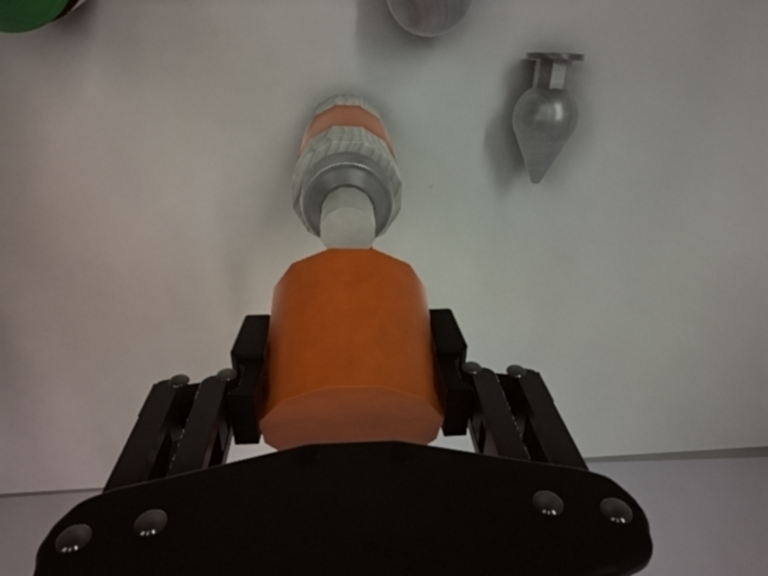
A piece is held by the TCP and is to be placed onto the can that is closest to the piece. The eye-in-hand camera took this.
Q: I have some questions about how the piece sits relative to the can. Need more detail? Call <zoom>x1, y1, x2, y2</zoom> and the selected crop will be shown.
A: <zoom>160, 110, 550, 500</zoom>
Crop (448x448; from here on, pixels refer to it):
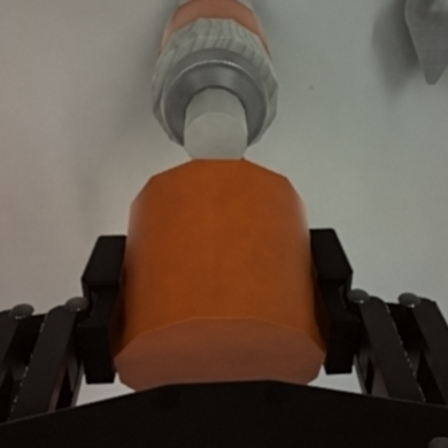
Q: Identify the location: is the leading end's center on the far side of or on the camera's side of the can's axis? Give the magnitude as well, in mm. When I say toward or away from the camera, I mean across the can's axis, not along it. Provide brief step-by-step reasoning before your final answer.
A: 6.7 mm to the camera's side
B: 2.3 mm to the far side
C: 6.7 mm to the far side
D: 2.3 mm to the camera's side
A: Leading end at (218, 217), can at (215, 142)
Gap along the axis ≈ 30.2 mm
Pushed straight on, it lands at (217, 163)
Its miss has a component of 21.0 px away from the camera
Scale that way ≈ 3.13 px/mm
Offset = 21.0 / 3.13 = 6.7 mm
So: C
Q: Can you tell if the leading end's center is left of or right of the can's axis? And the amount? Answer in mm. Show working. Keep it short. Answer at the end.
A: Leading end at (218, 217), can at (215, 142)
Gap along the axis ≈ 30.2 mm
Pushed straight on, it lands at (217, 163)
Its miss has a component of 1.5 px right
Scale that way ≈ 3.46 px/mm
Offset = 1.5 / 3.46 = 0.4 mm
So: right, 0.4 mm
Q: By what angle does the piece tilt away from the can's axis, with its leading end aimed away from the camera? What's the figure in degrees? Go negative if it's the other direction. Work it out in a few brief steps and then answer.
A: Leading end at (218, 217)
30 mm back along its center line: (220, 326)
If it were straight, that would be at (220, 295)
The difference has a component of 35.7 px away from the camera
At about 3.65 px/mm, that's 35.7 / 3.65 = 9.8 mm
Its back end leans asin(9.8 / 30) = 19° that way, so its leading end points towards the camera
So: -19
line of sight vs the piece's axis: 51°
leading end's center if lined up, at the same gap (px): (216, 194)
